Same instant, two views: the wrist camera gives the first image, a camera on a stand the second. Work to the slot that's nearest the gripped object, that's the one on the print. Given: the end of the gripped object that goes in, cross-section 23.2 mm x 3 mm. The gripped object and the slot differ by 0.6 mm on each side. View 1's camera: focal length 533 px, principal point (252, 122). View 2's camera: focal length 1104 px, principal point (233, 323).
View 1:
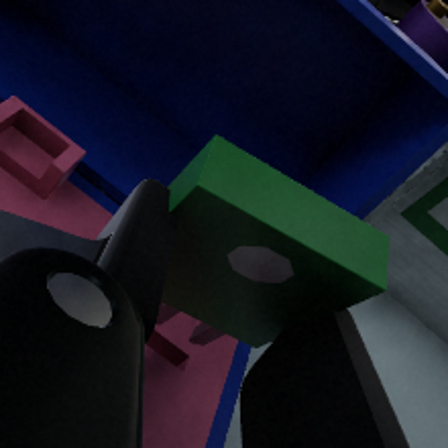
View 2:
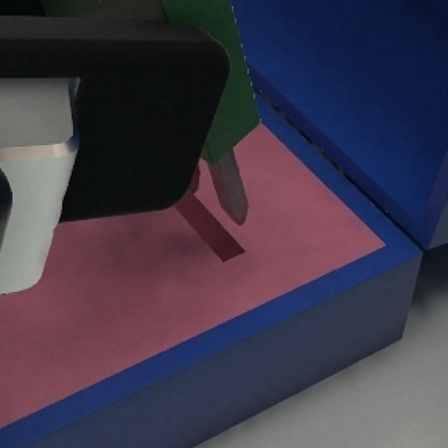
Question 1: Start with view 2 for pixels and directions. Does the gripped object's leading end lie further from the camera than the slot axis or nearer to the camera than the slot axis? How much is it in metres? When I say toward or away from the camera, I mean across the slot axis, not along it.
further, 0.0001 m
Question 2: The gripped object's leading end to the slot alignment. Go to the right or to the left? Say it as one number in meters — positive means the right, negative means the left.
-0.0006
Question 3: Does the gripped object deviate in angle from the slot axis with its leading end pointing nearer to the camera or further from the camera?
further
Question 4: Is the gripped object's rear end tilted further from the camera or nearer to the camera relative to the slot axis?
nearer
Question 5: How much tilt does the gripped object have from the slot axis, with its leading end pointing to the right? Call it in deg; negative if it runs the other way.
14
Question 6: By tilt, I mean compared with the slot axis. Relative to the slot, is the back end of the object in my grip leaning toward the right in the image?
No
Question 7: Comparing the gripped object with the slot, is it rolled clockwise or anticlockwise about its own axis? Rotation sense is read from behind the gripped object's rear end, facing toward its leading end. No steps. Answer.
anticlockwise
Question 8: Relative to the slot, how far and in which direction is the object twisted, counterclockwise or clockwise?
It's twisted 11° counterclockwise.
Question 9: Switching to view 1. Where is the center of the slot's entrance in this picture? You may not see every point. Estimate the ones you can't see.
(139, 329)
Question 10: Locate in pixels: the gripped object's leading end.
(149, 320)
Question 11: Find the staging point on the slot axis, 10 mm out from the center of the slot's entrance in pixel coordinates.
(165, 305)
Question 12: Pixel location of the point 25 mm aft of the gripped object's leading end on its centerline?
(204, 281)
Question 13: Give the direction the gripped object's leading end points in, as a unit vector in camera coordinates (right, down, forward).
[-0.51, 0.52, 0.69]
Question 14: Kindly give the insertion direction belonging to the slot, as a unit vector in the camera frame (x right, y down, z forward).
[-0.61, 0.65, 0.47]
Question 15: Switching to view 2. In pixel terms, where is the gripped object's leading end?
(193, 190)
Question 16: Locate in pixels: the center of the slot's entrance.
(189, 206)
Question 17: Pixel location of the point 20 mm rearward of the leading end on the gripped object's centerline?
(160, 95)
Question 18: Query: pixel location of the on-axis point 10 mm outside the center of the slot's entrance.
(190, 155)
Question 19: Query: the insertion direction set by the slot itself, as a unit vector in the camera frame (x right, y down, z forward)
[-0.04, 0.65, 0.76]
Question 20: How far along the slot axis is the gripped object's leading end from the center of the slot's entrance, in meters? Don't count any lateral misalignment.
0.0032 m
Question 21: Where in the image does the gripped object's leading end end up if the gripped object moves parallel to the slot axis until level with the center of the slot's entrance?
(193, 205)
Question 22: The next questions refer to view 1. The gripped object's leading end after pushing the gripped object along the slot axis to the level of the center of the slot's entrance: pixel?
(141, 327)
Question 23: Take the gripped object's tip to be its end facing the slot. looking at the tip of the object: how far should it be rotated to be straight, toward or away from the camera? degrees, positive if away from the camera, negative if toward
-15°
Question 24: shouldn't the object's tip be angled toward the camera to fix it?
yes
